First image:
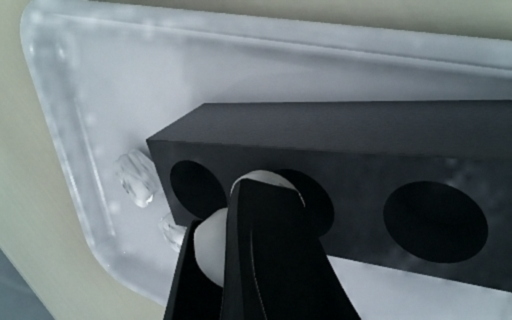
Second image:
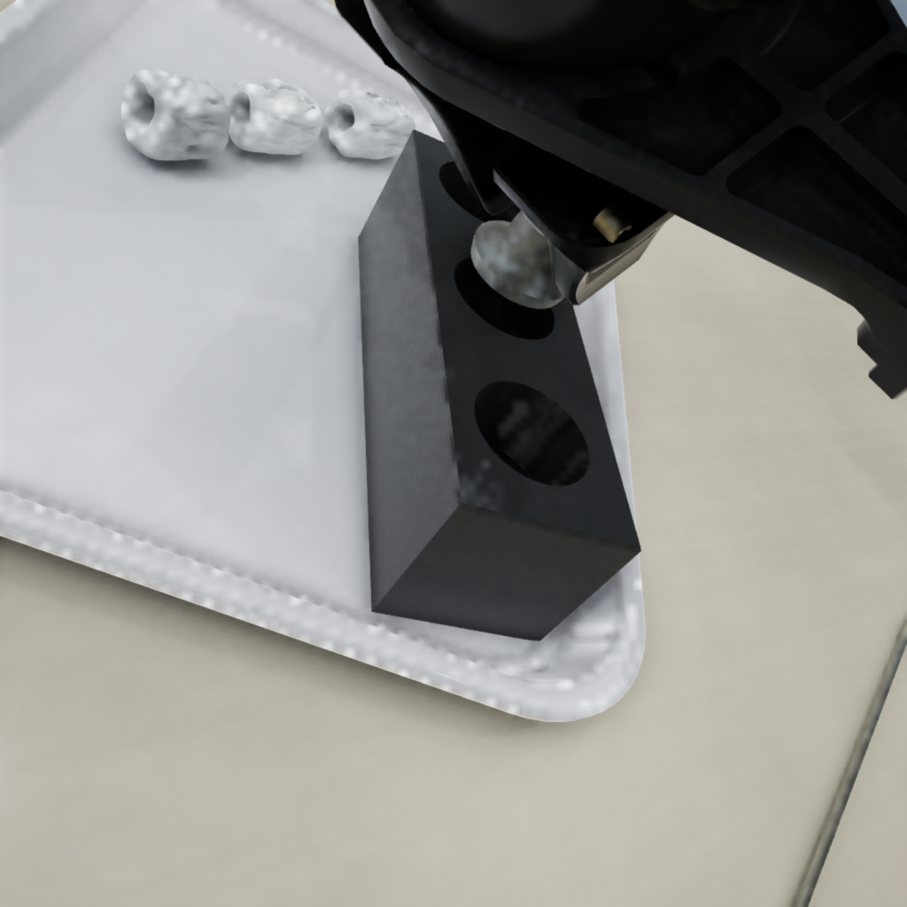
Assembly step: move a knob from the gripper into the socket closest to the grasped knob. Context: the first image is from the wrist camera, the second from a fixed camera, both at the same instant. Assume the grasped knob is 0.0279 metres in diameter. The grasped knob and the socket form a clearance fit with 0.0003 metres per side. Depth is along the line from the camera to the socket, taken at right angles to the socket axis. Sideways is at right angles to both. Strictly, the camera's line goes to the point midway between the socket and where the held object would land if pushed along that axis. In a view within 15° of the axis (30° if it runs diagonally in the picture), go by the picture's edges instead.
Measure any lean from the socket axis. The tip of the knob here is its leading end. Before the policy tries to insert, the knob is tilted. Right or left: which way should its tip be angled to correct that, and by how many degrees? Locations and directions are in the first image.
Right, 3.2 degrees
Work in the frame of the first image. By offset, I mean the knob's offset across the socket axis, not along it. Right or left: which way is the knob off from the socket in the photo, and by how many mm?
Left, 7.1 mm
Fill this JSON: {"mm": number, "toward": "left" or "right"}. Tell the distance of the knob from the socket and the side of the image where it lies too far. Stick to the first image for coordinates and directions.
{"mm": 7.1, "toward": "left"}
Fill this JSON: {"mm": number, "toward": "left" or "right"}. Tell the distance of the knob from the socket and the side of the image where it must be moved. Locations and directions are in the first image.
{"mm": 7.1, "toward": "right"}
